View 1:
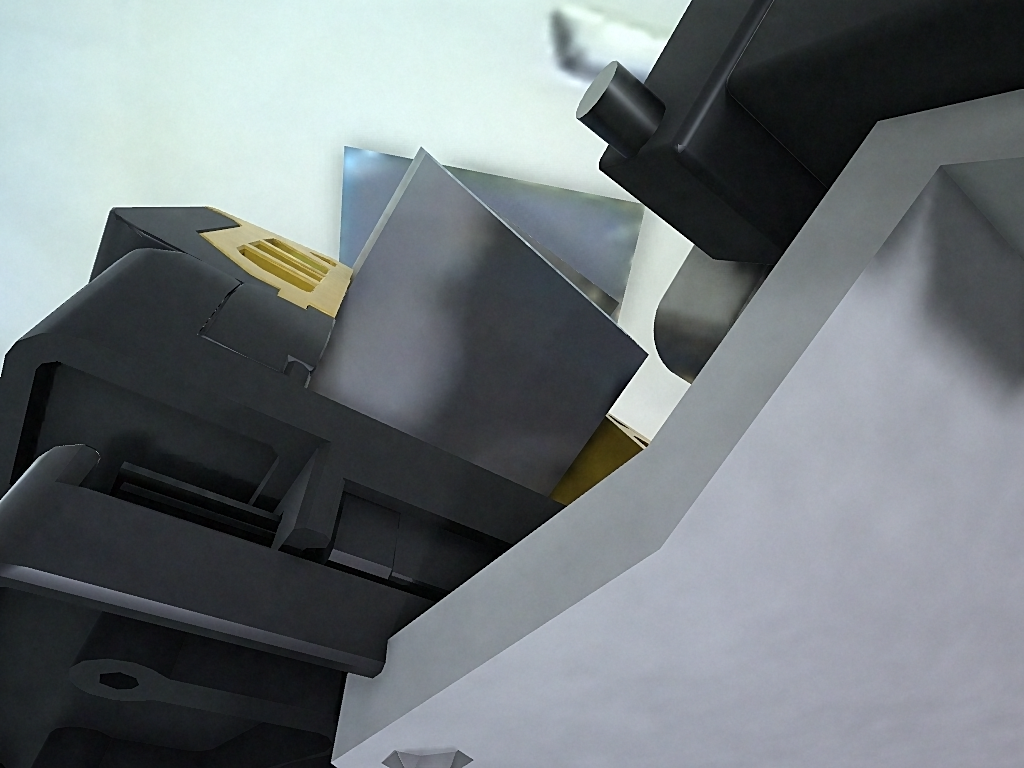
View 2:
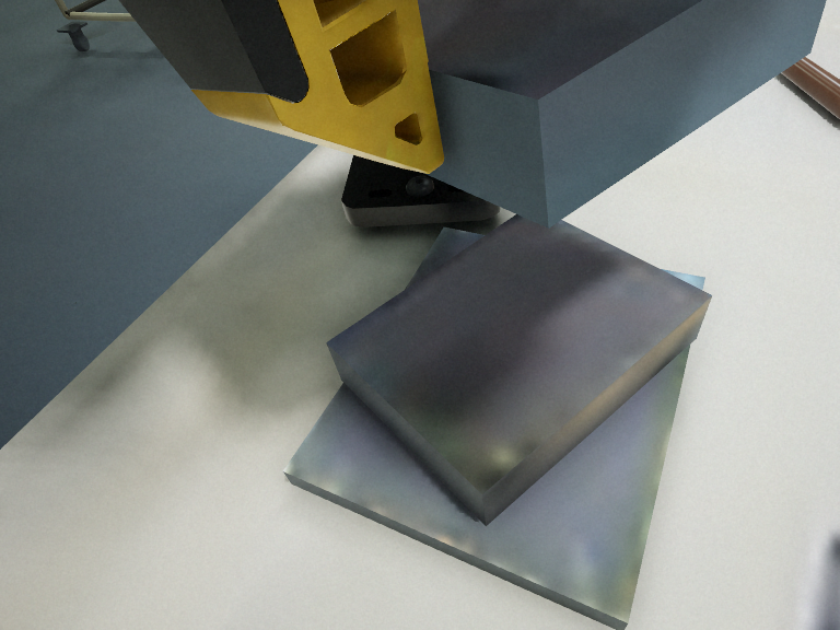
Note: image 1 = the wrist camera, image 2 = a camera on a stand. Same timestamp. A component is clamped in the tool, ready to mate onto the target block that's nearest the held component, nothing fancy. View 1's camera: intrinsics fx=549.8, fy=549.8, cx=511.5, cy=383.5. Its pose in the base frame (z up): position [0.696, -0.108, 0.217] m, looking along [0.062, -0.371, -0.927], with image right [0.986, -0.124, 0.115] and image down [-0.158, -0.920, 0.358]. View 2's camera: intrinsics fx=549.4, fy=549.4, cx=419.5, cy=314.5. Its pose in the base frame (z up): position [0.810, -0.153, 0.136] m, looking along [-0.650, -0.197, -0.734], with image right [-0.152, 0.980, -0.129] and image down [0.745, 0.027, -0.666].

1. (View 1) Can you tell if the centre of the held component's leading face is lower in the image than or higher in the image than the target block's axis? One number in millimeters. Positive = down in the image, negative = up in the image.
-4
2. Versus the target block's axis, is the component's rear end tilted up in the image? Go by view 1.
No
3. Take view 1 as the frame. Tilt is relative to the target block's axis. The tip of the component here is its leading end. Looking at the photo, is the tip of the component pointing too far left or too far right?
It's pointing too far left.
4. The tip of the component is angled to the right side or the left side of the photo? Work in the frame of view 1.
It is angled to the left side.
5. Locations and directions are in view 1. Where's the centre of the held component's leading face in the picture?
(461, 353)
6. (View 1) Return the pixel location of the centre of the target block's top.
(478, 310)
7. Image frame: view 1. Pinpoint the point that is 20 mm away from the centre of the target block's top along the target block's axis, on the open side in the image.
(481, 324)
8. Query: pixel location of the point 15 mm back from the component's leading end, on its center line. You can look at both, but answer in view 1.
(468, 377)
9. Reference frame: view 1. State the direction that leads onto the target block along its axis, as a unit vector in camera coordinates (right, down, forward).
[-0.12, -0.36, 0.93]
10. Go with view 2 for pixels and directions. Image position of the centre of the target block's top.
(514, 319)
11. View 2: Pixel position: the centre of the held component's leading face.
(540, 94)
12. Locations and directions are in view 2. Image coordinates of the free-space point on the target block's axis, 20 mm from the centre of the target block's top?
(514, 270)
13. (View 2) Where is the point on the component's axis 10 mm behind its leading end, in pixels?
(536, 49)
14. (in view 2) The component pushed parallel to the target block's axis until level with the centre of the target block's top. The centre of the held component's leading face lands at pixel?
(533, 301)
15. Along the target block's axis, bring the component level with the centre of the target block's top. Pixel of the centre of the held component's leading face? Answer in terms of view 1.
(456, 300)
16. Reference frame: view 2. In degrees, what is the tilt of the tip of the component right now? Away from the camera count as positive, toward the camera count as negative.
+3°
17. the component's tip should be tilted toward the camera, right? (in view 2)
yes
